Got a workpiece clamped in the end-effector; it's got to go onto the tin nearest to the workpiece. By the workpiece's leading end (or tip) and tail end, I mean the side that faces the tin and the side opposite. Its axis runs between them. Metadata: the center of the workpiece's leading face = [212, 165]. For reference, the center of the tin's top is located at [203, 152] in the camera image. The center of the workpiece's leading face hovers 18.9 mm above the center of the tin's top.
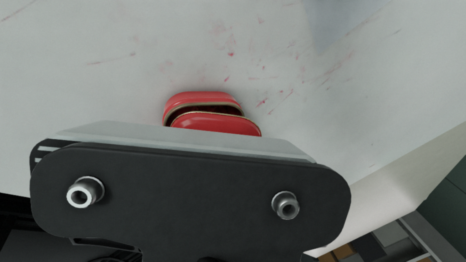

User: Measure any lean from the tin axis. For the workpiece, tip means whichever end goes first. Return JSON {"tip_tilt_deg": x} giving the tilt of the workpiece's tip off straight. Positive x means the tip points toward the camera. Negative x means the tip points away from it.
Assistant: {"tip_tilt_deg": -6}

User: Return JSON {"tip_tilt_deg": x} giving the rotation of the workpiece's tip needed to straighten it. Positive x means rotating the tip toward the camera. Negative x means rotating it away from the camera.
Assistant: {"tip_tilt_deg": 6}

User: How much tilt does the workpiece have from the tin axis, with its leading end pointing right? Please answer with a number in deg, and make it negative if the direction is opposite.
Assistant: 15

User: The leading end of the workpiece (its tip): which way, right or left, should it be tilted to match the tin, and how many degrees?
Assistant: Left, 15°

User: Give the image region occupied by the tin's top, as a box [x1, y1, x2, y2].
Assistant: [163, 103, 244, 187]

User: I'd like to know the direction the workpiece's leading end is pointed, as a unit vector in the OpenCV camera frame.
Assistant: [-0.03, -0.63, 0.78]

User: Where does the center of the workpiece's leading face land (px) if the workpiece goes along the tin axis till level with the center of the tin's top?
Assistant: [209, 152]
